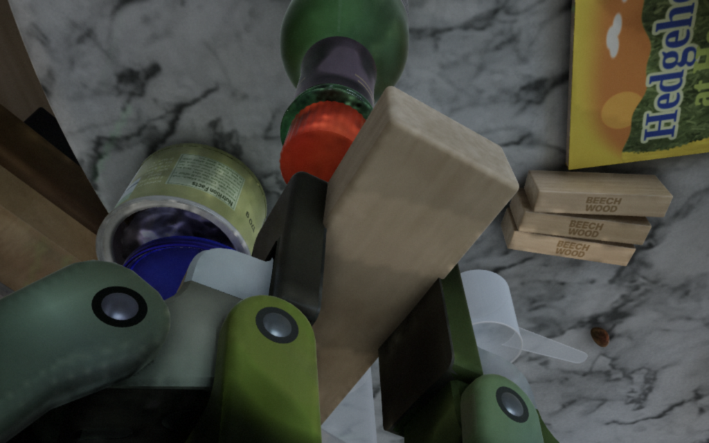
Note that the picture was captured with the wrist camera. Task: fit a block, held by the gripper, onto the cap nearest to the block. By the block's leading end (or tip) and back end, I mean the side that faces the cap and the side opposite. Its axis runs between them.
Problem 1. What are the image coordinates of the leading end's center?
(347, 258)

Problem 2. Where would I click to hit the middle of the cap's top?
(324, 169)

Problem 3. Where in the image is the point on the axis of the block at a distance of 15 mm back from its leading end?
(346, 307)

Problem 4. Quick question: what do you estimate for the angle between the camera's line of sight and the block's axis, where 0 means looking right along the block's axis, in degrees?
38°

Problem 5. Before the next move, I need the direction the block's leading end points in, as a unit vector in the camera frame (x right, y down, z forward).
[0.00, -0.57, 0.82]

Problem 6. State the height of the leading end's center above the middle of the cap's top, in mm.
30.7 mm

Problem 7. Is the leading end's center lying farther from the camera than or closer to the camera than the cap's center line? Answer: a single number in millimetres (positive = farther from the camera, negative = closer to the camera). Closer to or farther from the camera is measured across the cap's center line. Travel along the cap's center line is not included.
+2.1

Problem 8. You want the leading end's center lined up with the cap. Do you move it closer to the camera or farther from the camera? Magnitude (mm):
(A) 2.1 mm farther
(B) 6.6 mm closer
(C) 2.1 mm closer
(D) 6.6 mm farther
C

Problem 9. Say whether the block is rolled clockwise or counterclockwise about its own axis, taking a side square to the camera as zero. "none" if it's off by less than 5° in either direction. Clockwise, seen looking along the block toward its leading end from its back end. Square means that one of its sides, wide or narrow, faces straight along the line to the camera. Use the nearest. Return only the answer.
clockwise

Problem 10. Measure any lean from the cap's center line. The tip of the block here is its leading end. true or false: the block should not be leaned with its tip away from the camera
true

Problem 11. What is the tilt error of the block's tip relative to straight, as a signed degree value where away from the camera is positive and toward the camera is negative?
+2°

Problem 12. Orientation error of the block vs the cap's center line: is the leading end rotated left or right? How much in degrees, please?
left, 2°

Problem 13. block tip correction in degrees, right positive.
2

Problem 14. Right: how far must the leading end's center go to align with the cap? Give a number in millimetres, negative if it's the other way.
-7.5
